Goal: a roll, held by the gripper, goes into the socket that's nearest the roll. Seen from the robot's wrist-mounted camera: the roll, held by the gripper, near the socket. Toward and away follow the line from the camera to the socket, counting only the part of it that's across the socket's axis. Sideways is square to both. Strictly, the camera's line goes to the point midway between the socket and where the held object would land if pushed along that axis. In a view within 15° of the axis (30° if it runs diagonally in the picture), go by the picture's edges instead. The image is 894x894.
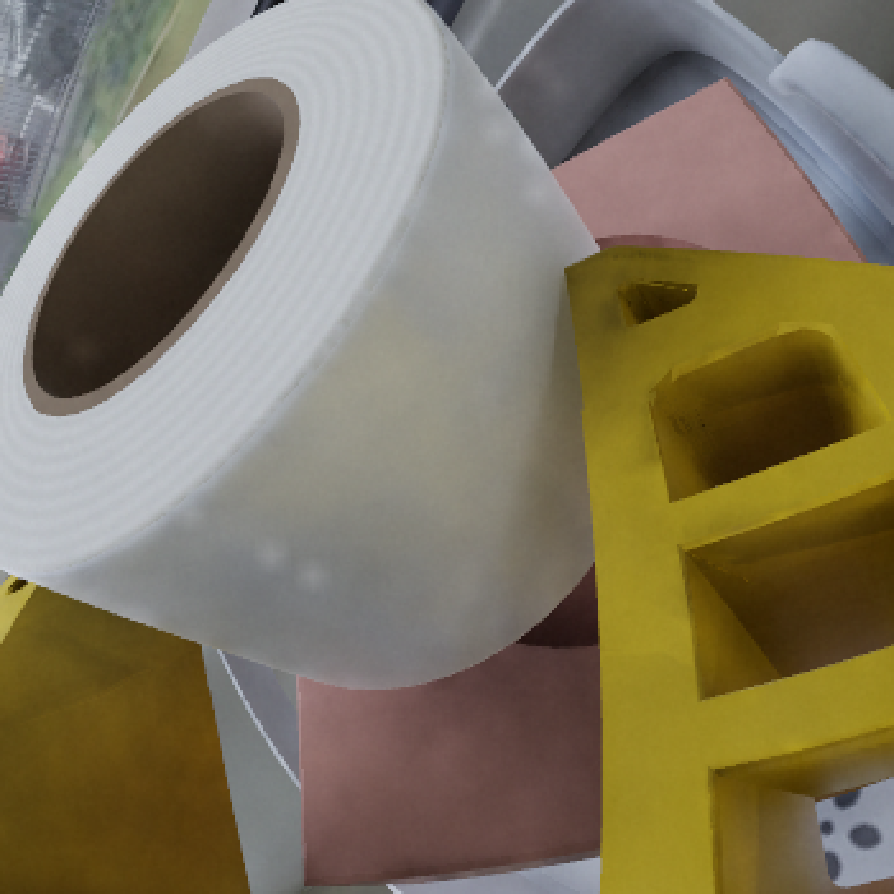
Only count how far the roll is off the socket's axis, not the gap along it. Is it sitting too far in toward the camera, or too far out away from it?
Too far out away from it
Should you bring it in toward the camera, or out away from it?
In toward the camera
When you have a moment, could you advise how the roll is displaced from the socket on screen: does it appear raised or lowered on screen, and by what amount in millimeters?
Lowered, 17.7 mm
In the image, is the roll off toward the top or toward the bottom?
Bottom
